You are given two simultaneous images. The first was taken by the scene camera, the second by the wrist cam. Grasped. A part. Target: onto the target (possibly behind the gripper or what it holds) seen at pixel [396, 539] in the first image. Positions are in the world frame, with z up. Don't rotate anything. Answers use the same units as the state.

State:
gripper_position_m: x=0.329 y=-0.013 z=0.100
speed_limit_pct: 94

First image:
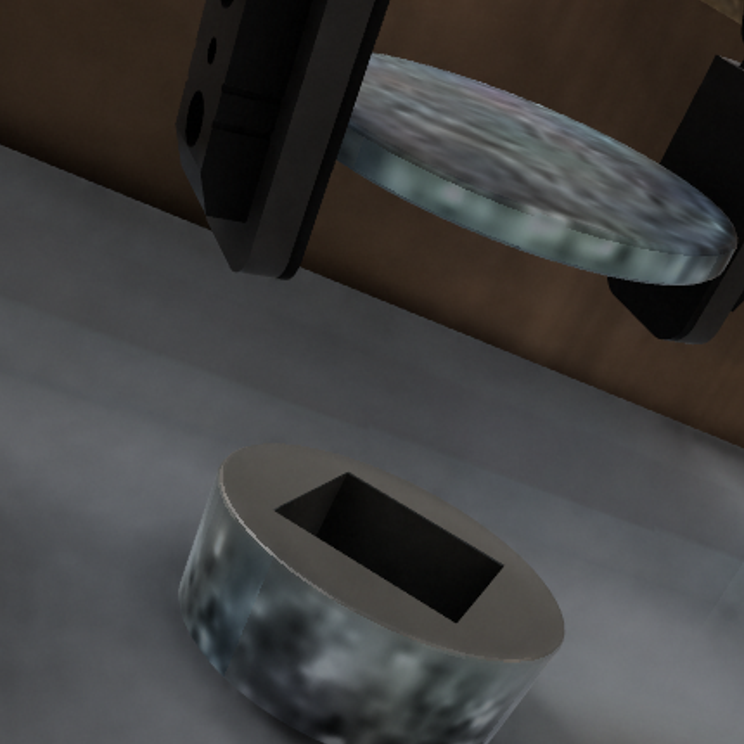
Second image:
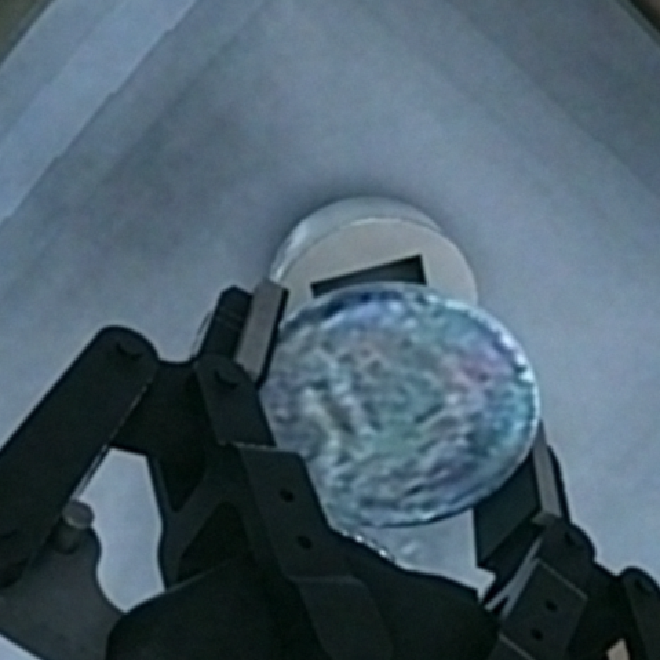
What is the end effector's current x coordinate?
0.329
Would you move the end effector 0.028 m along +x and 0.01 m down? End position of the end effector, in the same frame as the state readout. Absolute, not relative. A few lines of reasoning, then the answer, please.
Now at x=0.329 y=-0.013 z=0.100
Move by x=0.028 y=0.000 z=-0.010
x: 0.329 + 0.028 = 0.357
y: -0.013 + 0.000 = -0.013
z: 0.100 - 0.010 = 0.090
Answer: x=0.357 y=-0.013 z=0.090
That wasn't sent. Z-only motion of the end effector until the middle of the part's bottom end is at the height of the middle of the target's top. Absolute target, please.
x=0.329 y=-0.013 z=0.043
